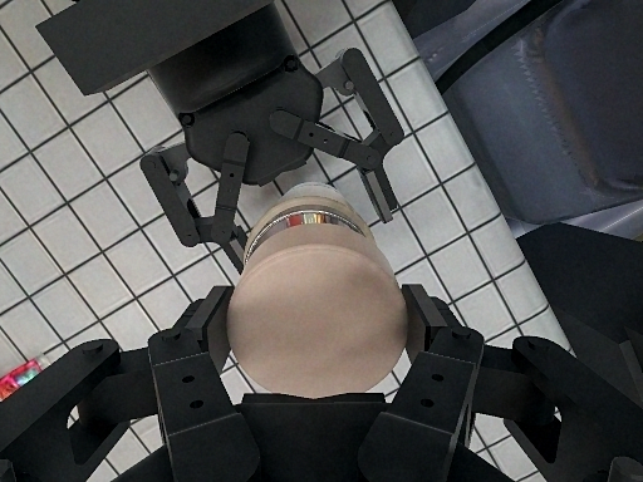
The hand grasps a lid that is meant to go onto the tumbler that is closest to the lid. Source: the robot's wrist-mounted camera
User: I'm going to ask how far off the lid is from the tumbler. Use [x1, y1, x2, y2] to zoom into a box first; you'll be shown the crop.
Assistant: [170, 130, 490, 450]
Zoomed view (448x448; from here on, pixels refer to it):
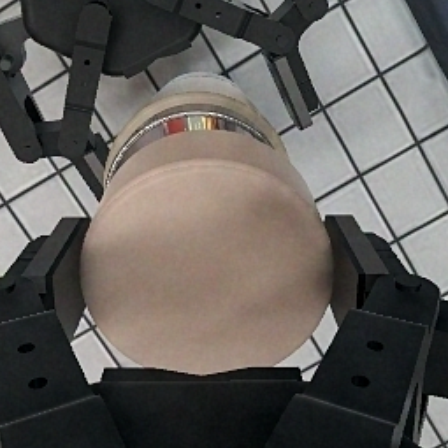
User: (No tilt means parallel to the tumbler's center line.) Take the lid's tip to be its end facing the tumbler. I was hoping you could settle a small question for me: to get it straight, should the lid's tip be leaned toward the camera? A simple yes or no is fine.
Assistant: No
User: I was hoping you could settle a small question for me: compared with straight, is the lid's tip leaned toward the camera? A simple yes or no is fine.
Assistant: Yes
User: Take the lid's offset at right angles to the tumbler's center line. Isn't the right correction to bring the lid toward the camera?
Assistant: Yes
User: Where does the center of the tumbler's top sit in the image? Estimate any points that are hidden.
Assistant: (197, 203)
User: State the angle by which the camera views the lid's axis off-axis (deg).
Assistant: 28
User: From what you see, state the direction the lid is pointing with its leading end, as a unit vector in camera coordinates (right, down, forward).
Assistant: [0.00, -0.34, 0.94]
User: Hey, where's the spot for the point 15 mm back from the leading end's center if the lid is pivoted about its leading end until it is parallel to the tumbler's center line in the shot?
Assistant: (208, 252)
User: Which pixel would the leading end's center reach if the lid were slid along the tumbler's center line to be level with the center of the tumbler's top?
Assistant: (207, 225)
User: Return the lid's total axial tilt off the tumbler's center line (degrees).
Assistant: 9
